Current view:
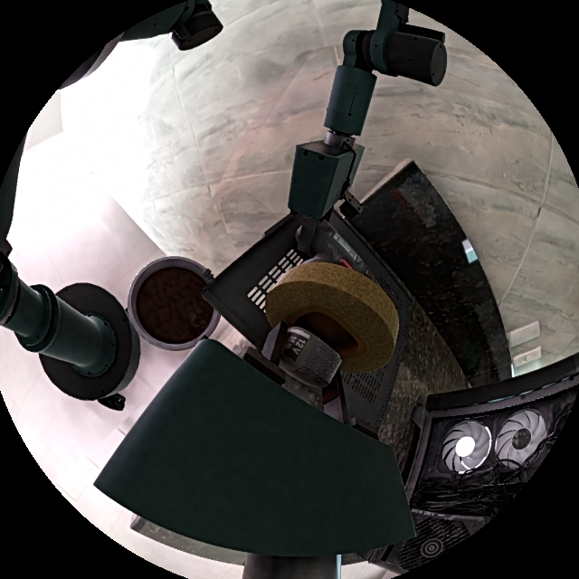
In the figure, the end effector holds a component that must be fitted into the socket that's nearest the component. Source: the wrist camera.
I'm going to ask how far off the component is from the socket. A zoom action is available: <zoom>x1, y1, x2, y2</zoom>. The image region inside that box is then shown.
<zoom>240, 250, 390, 400</zoom>
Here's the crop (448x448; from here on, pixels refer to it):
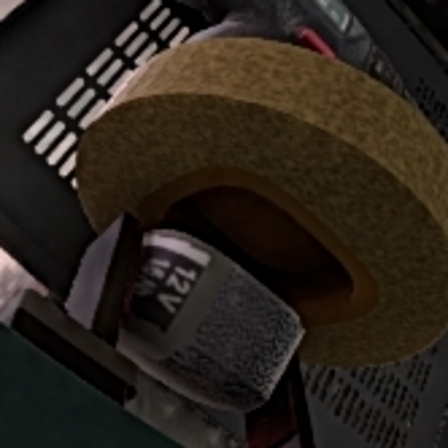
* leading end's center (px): (215, 283)
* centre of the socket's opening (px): (251, 259)
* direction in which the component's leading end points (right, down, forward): [0.53, -0.73, 0.43]
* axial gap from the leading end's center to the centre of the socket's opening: 9.0 mm
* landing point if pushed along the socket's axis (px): (228, 259)
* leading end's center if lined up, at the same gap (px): (239, 284)
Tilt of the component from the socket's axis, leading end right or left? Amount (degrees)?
3° right
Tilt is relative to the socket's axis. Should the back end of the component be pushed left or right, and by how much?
Right, 3°
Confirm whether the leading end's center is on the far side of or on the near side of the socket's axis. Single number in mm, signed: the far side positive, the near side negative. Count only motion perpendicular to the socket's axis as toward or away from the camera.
+6.0
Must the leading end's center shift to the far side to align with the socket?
no
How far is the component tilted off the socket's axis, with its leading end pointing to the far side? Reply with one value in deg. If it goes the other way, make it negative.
-11
